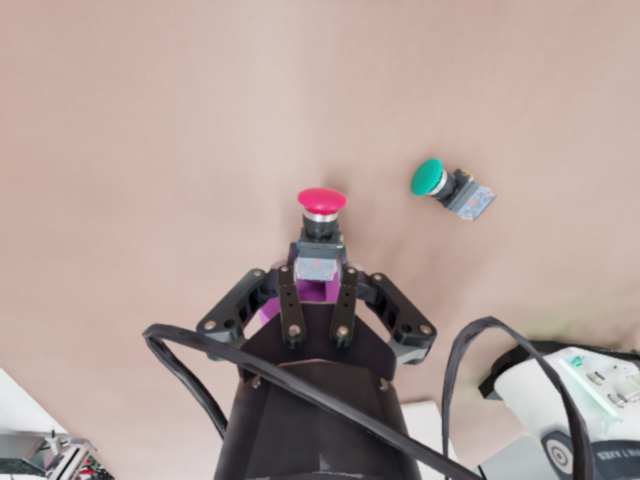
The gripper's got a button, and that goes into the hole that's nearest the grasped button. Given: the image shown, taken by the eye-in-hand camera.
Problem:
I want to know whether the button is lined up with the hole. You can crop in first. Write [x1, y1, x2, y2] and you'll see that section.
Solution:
[230, 170, 410, 350]
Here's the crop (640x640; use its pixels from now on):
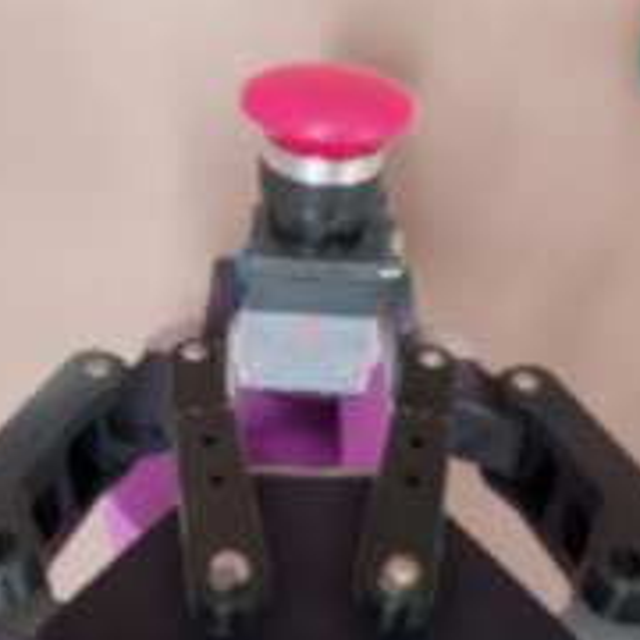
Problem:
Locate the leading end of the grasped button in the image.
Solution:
(300, 363)
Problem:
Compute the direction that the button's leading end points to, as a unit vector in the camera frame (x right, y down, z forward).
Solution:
[-0.09, 0.86, 0.51]
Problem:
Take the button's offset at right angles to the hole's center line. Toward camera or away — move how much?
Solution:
10 mm away from the camera.
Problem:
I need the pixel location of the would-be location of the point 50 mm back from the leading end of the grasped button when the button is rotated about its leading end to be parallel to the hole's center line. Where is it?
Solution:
(319, 200)
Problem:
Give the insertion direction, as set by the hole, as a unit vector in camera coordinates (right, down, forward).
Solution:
[-0.10, 0.85, 0.51]
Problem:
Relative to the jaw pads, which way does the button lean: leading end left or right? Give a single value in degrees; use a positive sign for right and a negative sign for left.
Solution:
-3
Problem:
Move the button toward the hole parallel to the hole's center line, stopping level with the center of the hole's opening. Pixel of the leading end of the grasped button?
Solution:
(290, 454)
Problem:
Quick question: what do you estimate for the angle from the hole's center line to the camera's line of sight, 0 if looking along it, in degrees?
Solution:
46°
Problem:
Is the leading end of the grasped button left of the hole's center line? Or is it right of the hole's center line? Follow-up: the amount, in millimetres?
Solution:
Right, 5 mm
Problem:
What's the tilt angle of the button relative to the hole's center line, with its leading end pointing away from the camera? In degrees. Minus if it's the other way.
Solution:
0
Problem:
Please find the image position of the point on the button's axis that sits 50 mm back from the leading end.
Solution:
(317, 200)
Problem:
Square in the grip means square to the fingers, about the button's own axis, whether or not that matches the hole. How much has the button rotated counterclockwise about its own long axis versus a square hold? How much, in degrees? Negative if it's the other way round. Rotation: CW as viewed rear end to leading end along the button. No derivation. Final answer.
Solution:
+1
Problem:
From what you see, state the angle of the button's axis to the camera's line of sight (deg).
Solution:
51°
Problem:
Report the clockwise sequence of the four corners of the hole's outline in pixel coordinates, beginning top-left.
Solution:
(217, 391), (340, 400), (343, 471), (206, 462)
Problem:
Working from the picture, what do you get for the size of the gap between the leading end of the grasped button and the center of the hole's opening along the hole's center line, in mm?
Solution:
34 mm
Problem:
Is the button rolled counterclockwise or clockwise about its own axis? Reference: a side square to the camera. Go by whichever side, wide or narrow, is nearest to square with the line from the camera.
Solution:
Counterclockwise
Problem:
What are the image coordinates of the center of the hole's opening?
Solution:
(277, 429)
